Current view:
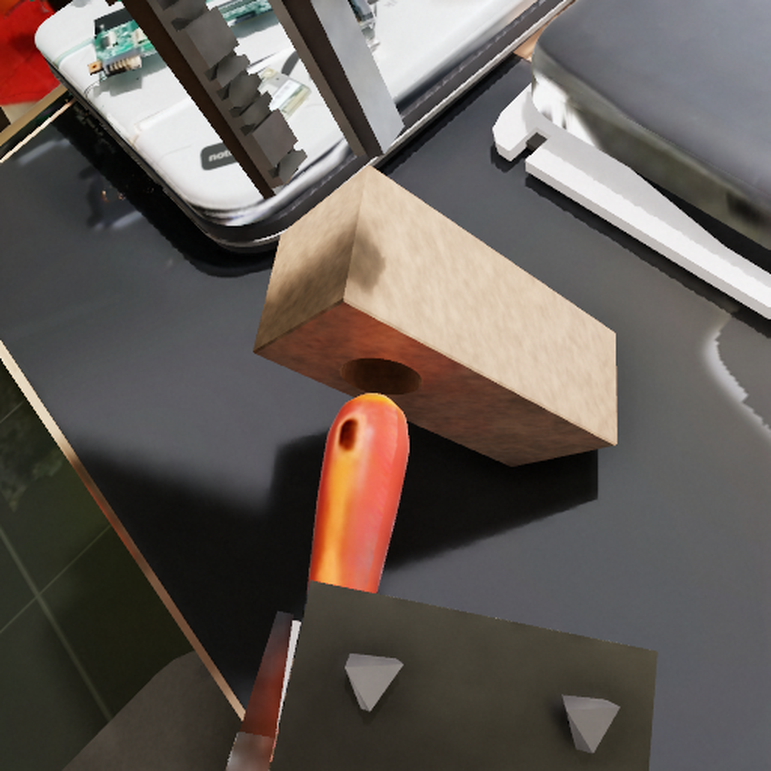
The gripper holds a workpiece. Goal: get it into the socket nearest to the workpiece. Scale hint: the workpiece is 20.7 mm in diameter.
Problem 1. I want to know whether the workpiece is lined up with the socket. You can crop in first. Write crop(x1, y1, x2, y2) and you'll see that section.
crop(210, 280, 570, 640)
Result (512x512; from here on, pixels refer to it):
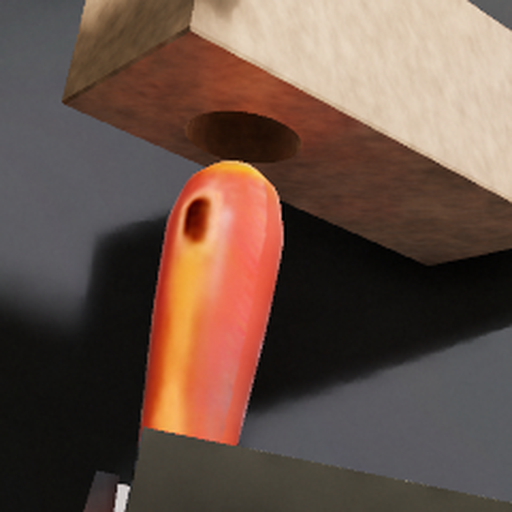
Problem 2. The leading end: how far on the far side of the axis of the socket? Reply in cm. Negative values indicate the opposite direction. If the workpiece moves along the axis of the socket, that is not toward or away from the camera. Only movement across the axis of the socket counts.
-0.42
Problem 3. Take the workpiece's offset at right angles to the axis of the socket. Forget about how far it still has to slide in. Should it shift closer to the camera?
No
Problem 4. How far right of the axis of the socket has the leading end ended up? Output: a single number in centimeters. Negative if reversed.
-0.04
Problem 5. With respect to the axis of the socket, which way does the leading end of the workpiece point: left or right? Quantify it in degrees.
1° right
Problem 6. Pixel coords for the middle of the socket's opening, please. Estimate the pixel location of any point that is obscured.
(243, 138)
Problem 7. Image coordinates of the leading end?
(236, 169)
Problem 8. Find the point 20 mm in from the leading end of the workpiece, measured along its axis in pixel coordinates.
(217, 274)
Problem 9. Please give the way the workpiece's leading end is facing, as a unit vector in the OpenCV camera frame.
[0.16, -0.90, 0.41]
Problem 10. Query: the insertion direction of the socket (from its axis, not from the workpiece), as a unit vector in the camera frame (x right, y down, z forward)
[0.13, -0.90, 0.42]
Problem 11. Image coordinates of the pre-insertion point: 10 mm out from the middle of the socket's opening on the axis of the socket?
(235, 187)
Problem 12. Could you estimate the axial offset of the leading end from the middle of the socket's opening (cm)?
0.83
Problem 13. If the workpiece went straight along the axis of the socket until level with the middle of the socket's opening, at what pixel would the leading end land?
(242, 128)
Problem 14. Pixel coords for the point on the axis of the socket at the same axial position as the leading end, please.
(237, 178)
